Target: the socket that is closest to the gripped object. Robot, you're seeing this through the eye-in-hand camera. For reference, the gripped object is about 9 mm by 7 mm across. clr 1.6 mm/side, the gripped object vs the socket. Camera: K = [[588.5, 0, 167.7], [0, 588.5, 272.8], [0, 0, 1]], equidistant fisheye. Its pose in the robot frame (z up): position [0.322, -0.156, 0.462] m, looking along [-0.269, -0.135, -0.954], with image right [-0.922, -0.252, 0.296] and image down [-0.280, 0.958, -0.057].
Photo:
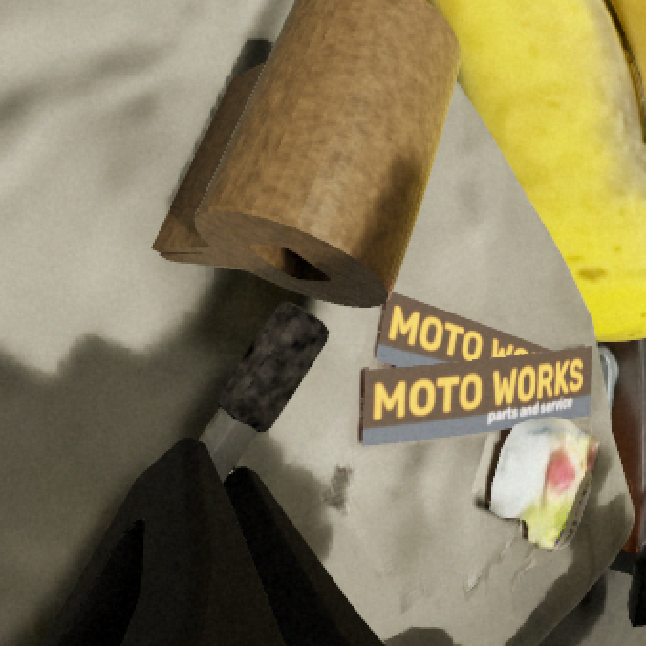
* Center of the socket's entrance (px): (289, 263)
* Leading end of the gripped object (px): (308, 313)
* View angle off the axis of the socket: 74°
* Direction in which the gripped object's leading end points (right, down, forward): [0.55, -0.84, 0.05]
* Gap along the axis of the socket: 5.7 mm
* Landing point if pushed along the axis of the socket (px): (321, 280)
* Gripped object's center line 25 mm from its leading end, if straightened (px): (244, 461)
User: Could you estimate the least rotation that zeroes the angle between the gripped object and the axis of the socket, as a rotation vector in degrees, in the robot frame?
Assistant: [9, -2, 6]
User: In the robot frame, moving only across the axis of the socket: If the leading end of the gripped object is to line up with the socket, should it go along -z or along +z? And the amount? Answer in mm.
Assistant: -z, 0.5 mm
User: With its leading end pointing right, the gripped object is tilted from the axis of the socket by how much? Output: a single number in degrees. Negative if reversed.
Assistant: 10
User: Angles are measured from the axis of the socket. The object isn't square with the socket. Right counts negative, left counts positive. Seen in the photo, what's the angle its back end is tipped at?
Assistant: 10°
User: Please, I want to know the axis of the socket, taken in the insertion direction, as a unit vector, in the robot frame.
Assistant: [-0.18, -0.98, 0.00]
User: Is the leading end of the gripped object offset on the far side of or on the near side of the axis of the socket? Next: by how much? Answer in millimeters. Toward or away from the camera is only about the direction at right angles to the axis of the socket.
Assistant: Far side, 2.2 mm
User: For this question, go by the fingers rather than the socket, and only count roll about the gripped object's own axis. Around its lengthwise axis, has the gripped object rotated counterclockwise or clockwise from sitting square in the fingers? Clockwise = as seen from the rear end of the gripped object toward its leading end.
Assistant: Clockwise
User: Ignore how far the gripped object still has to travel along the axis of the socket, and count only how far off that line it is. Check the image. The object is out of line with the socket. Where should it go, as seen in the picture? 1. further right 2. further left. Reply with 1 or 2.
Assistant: 2
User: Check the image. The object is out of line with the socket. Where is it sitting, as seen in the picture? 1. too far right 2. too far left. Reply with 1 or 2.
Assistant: 1
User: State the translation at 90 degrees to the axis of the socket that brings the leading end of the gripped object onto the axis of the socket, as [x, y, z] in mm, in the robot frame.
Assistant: [5.9, -1.1, -0.5]
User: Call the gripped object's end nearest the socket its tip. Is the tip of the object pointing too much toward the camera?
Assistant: Yes
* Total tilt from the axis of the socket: 11°
